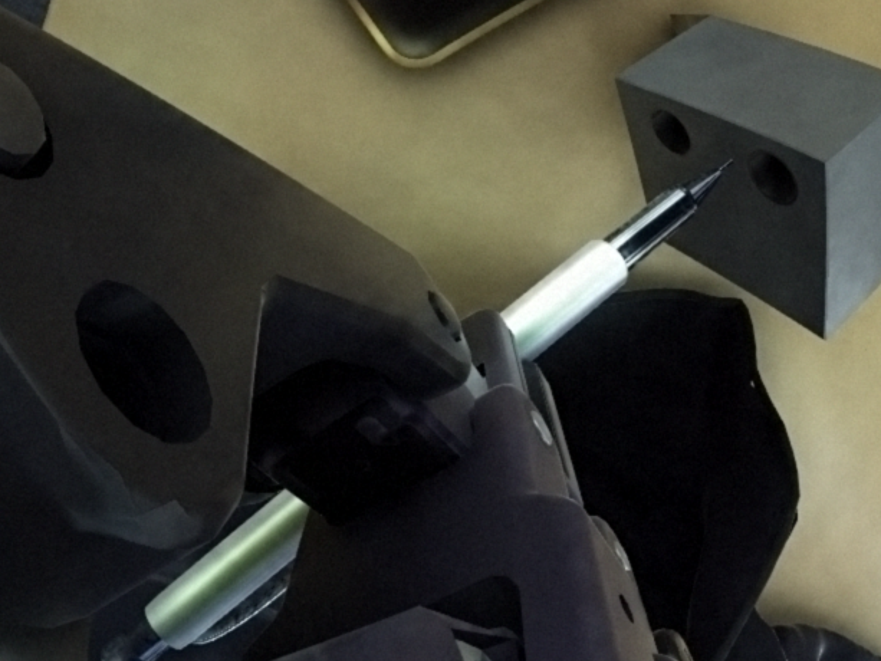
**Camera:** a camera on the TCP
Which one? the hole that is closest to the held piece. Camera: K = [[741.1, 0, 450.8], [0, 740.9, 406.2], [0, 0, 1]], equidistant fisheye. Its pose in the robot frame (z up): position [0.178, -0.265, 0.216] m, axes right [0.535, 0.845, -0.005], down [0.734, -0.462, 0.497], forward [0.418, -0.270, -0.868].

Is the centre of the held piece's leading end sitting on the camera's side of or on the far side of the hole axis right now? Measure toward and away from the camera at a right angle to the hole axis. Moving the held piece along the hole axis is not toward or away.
far side

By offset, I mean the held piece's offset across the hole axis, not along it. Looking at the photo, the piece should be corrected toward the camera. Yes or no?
Yes

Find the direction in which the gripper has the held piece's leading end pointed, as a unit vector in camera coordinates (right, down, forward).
[0.76, -0.63, 0.13]

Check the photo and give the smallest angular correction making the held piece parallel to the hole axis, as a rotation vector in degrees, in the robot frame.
[2, 0, 0]

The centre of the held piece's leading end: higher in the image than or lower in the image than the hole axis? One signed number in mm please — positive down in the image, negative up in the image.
-7.4

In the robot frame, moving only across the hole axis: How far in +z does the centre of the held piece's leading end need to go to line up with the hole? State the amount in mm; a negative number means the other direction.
+6.4

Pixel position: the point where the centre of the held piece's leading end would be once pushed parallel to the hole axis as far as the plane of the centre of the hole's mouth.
(738, 155)

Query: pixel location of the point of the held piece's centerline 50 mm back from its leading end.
(547, 312)

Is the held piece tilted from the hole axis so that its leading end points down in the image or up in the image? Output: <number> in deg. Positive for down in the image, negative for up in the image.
-0.8

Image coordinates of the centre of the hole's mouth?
(772, 177)

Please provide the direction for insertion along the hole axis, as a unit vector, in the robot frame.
[0.00, 0.91, -0.41]

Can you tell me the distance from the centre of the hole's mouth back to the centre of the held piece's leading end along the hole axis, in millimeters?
2.4 mm

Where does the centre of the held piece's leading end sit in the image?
(731, 161)

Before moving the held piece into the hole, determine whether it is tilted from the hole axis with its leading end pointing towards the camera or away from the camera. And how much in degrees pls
away, 1.5 degrees

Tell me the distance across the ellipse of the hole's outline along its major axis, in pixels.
59 px

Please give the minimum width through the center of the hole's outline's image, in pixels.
33 px
